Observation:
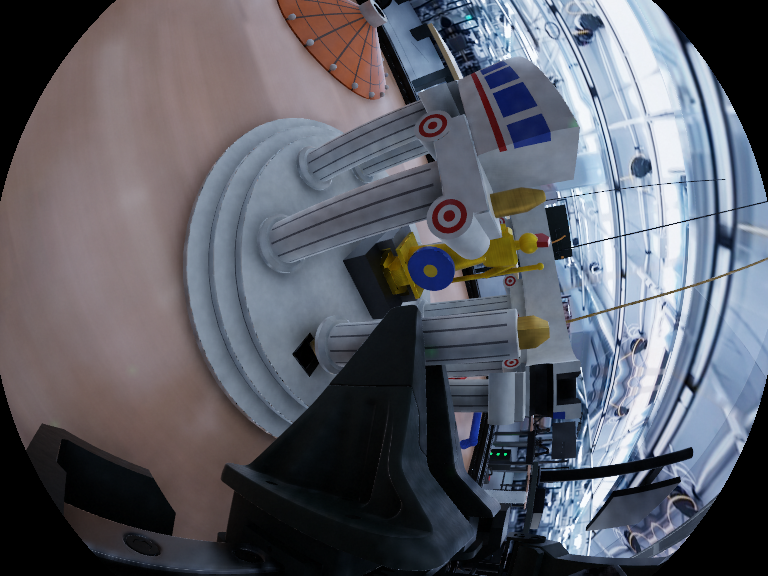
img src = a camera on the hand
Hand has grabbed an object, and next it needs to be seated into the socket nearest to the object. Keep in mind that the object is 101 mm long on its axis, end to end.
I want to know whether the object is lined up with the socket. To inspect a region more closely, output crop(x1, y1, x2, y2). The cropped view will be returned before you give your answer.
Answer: crop(270, 290, 370, 390)
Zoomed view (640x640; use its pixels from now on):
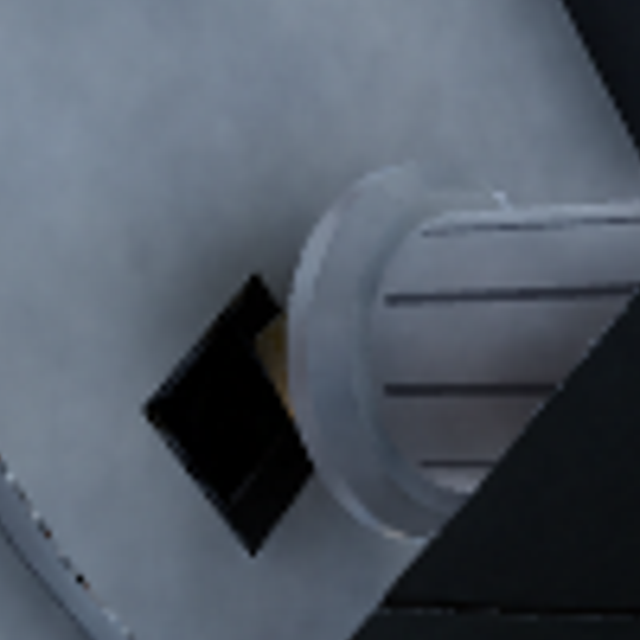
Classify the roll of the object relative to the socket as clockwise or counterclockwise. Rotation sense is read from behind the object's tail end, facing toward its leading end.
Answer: Clockwise
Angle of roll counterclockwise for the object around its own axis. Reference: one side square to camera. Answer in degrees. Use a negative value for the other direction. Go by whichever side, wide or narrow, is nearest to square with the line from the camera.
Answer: 34
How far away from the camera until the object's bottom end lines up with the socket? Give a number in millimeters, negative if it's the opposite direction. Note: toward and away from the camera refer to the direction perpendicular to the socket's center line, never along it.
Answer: -4
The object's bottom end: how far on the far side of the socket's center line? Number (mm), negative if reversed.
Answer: 4
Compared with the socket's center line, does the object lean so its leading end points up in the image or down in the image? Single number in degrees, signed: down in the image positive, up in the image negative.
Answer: 0
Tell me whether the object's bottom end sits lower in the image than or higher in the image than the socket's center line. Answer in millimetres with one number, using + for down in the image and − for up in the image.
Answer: -5
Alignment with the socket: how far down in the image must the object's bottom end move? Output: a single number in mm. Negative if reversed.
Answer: 5
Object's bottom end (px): (298, 354)
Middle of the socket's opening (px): (254, 414)
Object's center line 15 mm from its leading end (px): (444, 352)
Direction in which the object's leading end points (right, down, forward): [-0.84, 0.14, 0.52]
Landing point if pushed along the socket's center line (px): (293, 354)
